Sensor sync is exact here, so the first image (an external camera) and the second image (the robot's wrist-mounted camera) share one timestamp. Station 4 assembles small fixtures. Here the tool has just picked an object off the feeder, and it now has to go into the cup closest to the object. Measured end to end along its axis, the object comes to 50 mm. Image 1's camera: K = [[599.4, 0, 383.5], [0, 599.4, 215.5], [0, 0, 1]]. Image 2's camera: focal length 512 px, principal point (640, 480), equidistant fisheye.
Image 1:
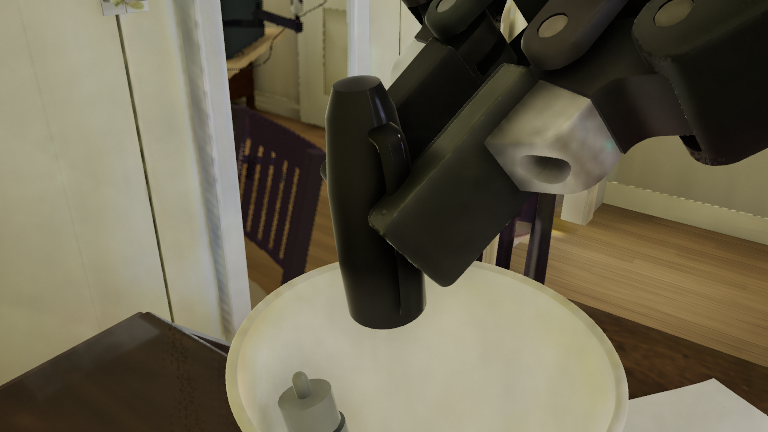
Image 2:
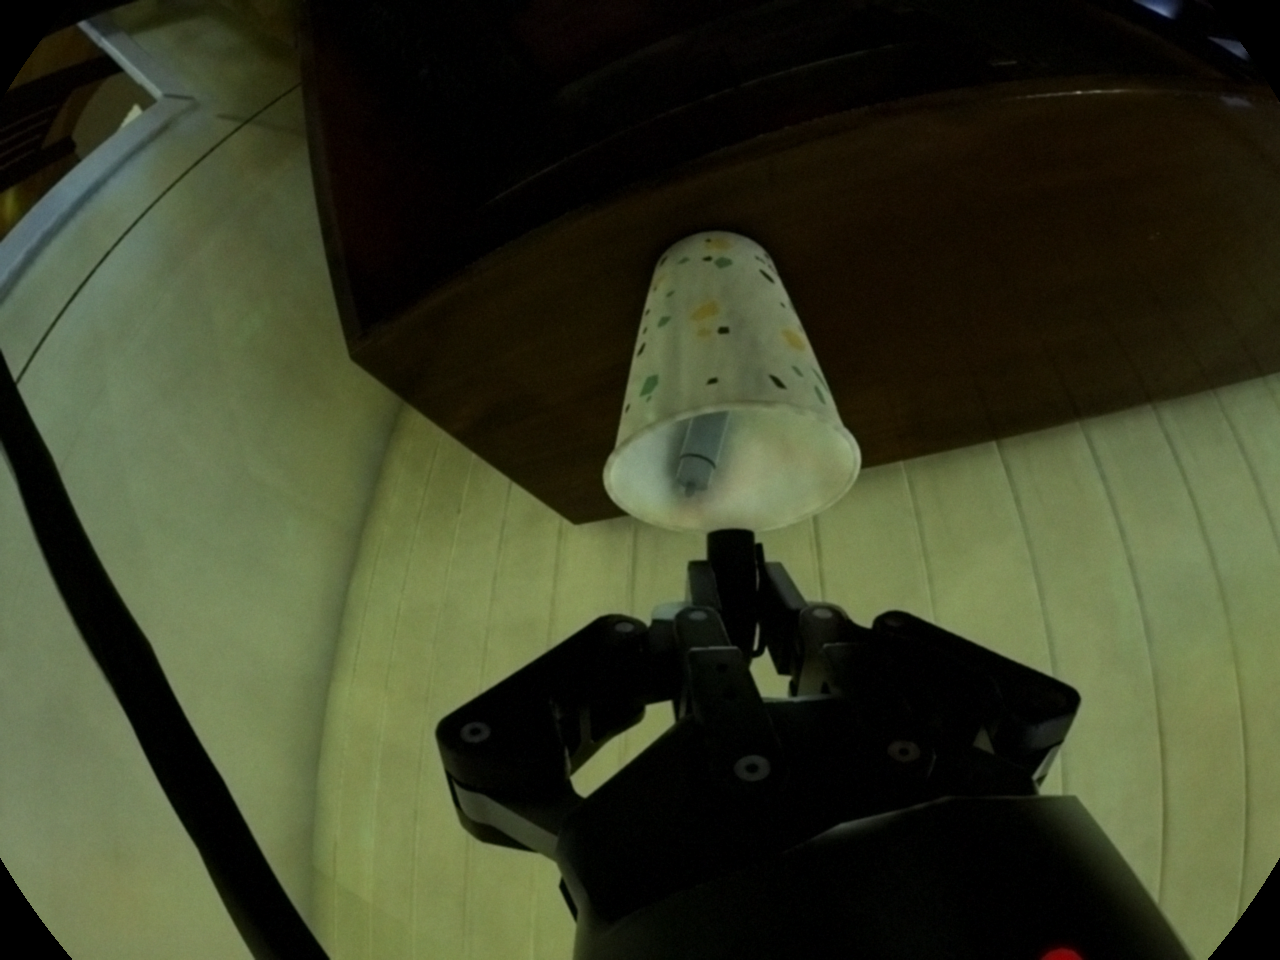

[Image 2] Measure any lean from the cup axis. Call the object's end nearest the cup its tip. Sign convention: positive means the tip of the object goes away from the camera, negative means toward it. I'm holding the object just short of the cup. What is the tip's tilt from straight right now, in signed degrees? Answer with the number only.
-8
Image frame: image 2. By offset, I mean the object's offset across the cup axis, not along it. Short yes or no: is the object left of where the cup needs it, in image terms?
Yes
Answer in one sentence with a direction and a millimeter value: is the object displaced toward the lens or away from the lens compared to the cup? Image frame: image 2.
It is displaced 9.4 mm away from the lens.
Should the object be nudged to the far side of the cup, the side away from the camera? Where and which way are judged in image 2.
No
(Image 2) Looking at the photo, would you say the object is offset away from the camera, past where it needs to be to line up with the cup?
Yes
